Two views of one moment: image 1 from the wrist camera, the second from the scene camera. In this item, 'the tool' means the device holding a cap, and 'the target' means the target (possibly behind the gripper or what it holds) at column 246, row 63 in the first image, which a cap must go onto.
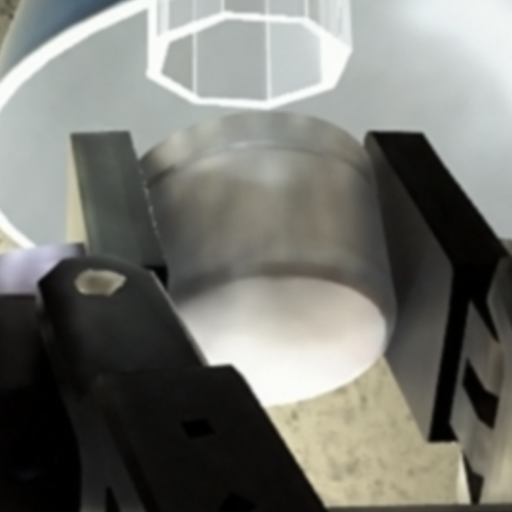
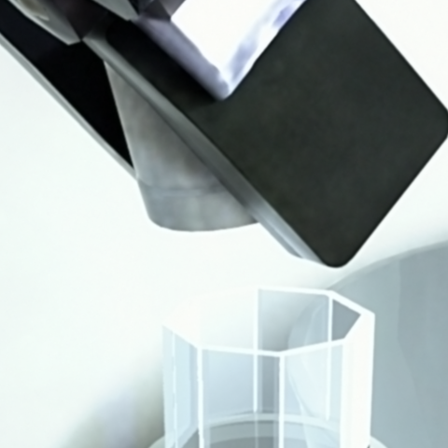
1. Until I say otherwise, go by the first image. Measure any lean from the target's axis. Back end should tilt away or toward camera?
away

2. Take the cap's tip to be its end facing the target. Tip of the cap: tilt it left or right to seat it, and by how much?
Right by 6°
